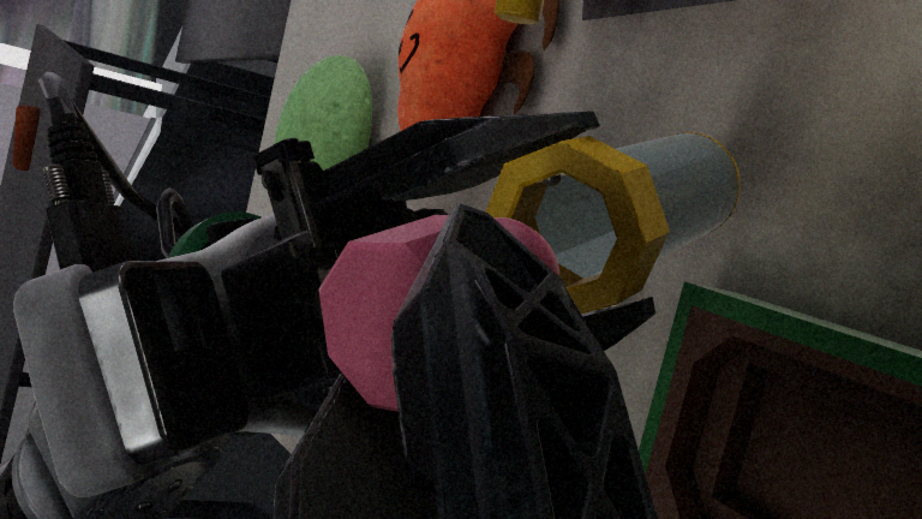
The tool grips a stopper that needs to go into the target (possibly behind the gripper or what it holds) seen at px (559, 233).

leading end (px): (516, 272)
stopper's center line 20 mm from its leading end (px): (452, 300)
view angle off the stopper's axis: 36°
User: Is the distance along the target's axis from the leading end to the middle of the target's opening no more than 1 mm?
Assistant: no
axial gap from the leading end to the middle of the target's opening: 25.3 mm
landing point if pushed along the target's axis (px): (575, 247)
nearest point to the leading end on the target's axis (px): (499, 255)
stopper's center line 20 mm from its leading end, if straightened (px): (459, 295)
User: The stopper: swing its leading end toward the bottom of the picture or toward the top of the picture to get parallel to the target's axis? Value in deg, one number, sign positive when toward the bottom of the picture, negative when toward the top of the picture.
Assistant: 1
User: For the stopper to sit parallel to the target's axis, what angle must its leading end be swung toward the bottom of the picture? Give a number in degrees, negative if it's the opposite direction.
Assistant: 1
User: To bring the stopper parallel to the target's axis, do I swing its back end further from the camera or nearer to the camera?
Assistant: nearer
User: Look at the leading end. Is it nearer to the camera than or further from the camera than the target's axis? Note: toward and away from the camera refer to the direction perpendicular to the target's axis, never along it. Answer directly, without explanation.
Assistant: nearer
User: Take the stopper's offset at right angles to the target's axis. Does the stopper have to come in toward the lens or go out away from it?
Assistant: out
